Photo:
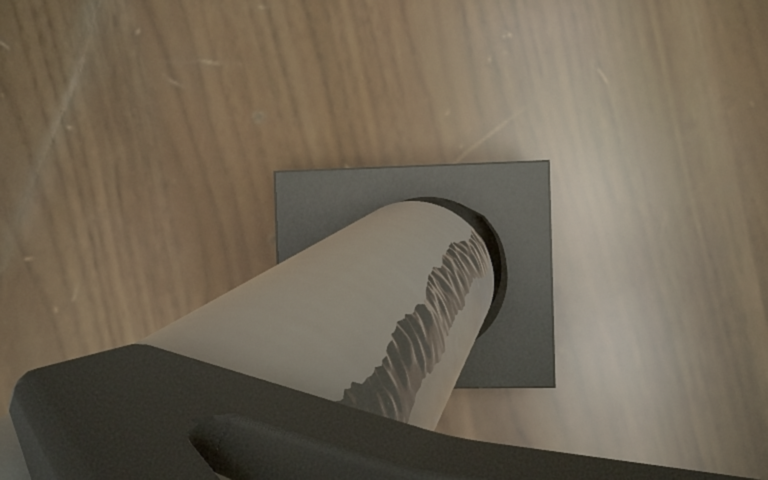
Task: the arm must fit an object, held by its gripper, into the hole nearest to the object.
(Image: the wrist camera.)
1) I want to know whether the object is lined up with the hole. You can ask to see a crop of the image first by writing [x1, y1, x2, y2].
[260, 70, 610, 420]
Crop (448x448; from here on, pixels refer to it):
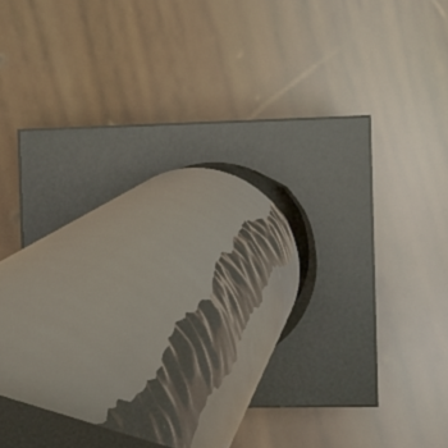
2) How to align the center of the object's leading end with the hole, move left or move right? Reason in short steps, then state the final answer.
Leading end at [197, 267], hole at [213, 264]
Gap along the axis ≈ 7.3 mm
Pushed straight in, it lands at [199, 265]
Its miss has a component of 13.5 px left
Scale that way ≈ 4.3 px/mm
Offset = 13.5 / 4.3 = 3.1 mm
So: right
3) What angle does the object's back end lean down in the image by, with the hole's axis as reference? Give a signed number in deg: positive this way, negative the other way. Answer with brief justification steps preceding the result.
Leading end at [197, 267]
50 mm back along its center line: [132, 337]
If it were straight, that would be at [177, 291]
The difference has a component of 48.4 px down in the image
At about 5.8 px/mm, that's 48.4 / 5.8 = 8.3 mm
Its back end leans asin(8.3 / 50) = 10° that way, so its leading end points up in the image
So: 10
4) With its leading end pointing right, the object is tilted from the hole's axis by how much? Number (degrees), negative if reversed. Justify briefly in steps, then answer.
Leading end at [197, 267]
50 mm back along its center line: [132, 337]
If it were straight, that would be at [177, 291]
The difference has a component of 46.6 px left
At about 5.78 px/mm, that's 46.6 / 5.78 = 8.1 mm
Its back end leans asin(8.1 / 50) = 9° that way, so its leading end points right
So: 9
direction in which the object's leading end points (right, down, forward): [0.27, -0.19, 0.95]
